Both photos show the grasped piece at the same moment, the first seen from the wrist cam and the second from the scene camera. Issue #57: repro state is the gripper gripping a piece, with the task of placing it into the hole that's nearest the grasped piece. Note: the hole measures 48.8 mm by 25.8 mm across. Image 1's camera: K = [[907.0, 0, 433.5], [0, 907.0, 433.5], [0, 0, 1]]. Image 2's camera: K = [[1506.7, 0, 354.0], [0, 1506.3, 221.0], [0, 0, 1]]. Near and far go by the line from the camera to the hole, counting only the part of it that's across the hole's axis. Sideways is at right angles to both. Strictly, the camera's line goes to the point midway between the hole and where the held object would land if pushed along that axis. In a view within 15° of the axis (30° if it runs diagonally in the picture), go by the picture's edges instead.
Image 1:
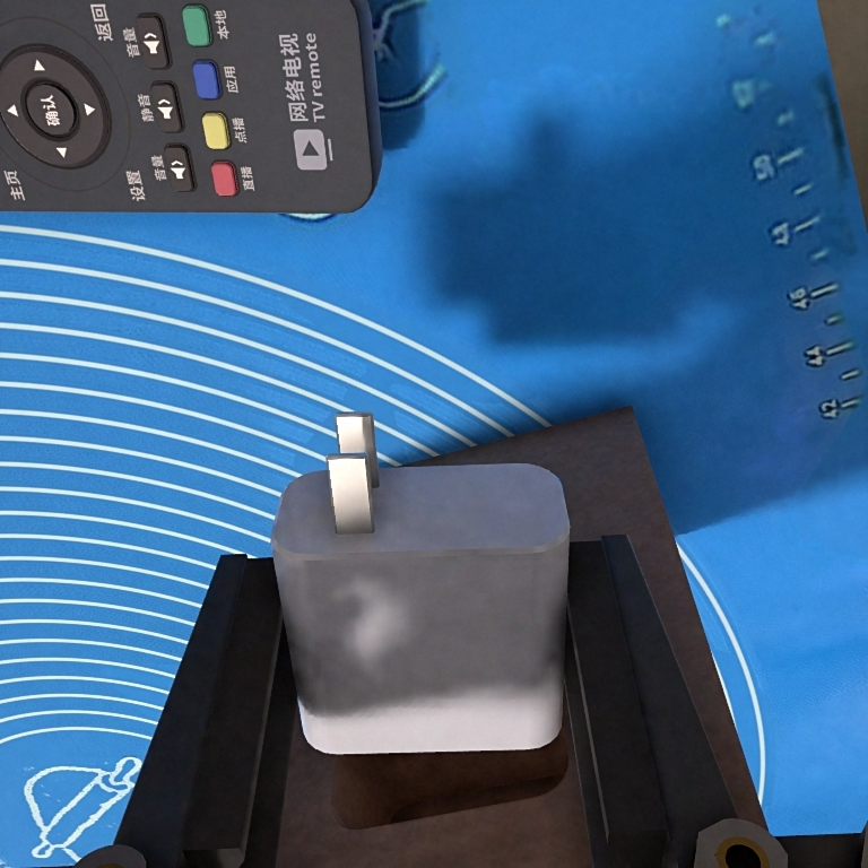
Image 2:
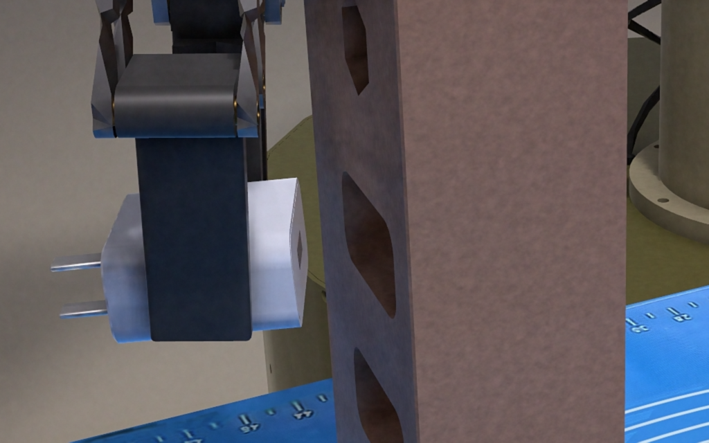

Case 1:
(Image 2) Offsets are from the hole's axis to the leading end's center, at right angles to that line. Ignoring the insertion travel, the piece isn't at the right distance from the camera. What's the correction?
Bring it closer to the camera.
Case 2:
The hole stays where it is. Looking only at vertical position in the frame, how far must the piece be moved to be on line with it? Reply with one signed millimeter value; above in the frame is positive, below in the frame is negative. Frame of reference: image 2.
-0.9 mm
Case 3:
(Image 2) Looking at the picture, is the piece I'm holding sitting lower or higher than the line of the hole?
higher
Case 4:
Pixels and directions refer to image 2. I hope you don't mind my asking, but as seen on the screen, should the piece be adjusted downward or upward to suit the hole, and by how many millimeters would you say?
Downward, 0.9 mm
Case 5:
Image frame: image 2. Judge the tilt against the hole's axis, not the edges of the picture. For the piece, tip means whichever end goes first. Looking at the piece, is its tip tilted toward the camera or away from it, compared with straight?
toward
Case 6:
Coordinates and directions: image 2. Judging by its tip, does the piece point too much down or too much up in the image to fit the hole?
down
